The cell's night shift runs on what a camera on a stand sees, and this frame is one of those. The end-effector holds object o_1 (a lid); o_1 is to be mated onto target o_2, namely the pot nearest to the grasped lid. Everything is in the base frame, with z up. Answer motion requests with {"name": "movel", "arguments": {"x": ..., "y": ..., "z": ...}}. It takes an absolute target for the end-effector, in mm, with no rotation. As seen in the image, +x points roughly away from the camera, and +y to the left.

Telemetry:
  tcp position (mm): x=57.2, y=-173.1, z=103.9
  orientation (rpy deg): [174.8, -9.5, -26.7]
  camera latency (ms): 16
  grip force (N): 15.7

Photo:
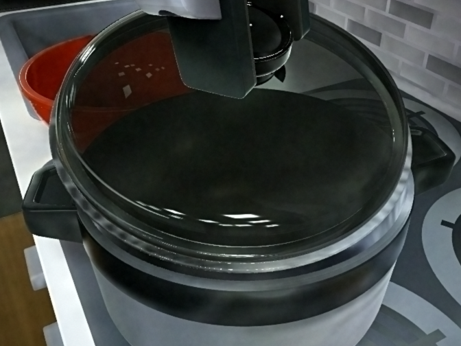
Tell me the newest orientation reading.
[174.8, -9.5, -26.7]

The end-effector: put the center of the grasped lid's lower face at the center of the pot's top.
{"name": "movel", "arguments": {"x": 57.6, "y": -174.4, "z": 85.0}}
